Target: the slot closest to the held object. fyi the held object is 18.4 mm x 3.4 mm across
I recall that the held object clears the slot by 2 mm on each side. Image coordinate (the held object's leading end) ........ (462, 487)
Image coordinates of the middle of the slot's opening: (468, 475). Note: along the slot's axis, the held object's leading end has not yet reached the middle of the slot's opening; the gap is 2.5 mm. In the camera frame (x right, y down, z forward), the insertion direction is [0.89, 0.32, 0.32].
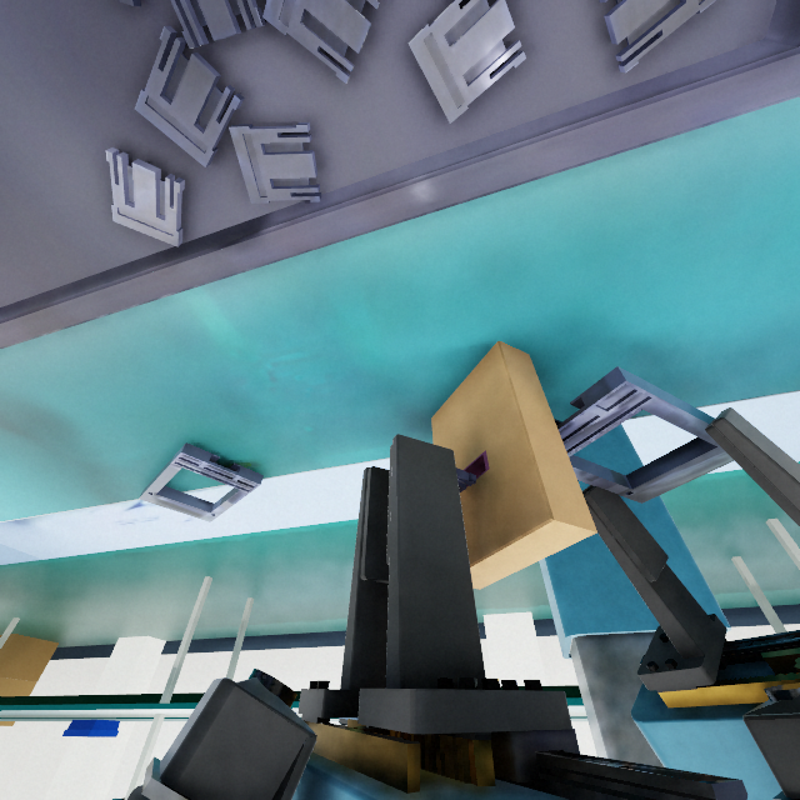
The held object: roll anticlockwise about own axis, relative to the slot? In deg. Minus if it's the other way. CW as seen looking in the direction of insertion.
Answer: -7
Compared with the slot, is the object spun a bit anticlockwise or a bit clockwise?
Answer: clockwise
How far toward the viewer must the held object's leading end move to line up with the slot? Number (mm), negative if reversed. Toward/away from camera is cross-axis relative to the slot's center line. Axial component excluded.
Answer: -2
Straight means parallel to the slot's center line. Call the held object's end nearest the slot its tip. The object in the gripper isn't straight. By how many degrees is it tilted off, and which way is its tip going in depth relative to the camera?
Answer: 3°, tip toward the camera
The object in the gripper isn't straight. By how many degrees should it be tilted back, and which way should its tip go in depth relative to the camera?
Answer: 3°, tip away from the camera
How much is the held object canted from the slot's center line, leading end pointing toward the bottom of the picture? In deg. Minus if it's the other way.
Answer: 6
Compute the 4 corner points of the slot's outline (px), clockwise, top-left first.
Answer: (452, 480), (483, 454), (485, 469), (454, 496)
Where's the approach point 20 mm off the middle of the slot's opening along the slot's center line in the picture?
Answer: (426, 462)
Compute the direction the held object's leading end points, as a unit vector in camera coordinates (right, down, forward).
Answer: [0.87, 0.42, 0.25]
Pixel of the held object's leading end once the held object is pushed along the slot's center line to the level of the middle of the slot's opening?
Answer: (467, 489)
